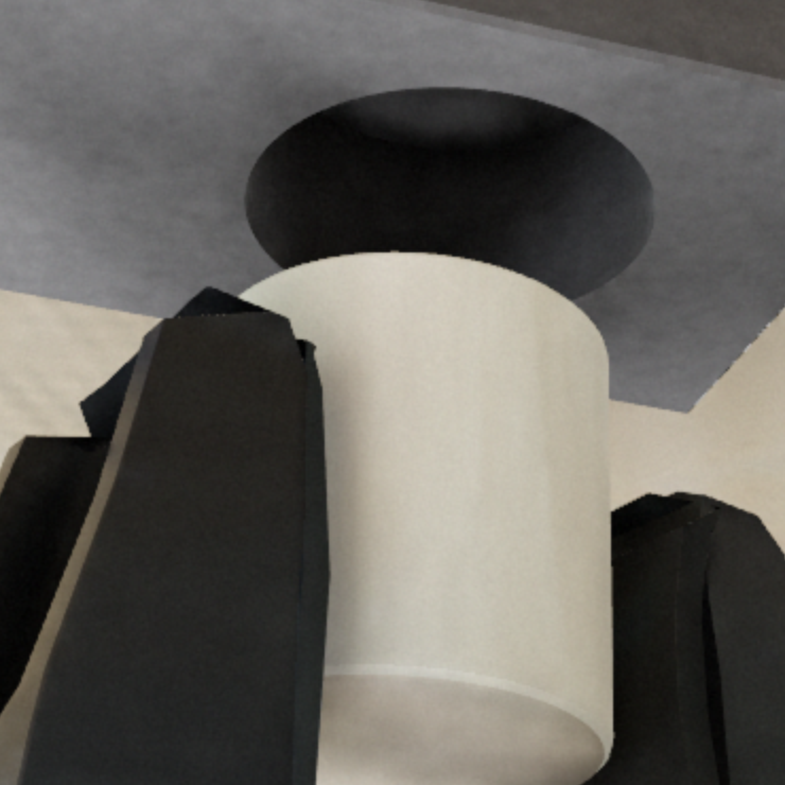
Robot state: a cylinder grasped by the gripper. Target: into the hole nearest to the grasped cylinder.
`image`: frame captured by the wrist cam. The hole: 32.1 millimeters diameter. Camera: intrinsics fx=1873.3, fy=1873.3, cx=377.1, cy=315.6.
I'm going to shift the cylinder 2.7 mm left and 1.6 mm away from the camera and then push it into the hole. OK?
No. That move goes the wrong way. Shift the cylinder 2.7 mm right and 1.6 mm away from the camera. Then guide it straight in.
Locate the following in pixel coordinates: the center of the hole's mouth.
(449, 215)
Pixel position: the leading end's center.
(408, 359)
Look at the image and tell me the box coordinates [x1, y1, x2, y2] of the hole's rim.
[244, 88, 655, 320]
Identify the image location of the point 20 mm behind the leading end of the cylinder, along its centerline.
(395, 611)
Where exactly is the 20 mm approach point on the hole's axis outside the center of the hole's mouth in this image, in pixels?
(441, 442)
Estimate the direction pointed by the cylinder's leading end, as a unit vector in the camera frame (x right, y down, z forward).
[0.05, -0.85, 0.52]
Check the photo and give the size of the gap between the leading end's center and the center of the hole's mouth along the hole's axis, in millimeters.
14.0 mm
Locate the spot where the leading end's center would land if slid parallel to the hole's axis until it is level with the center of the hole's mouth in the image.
(415, 202)
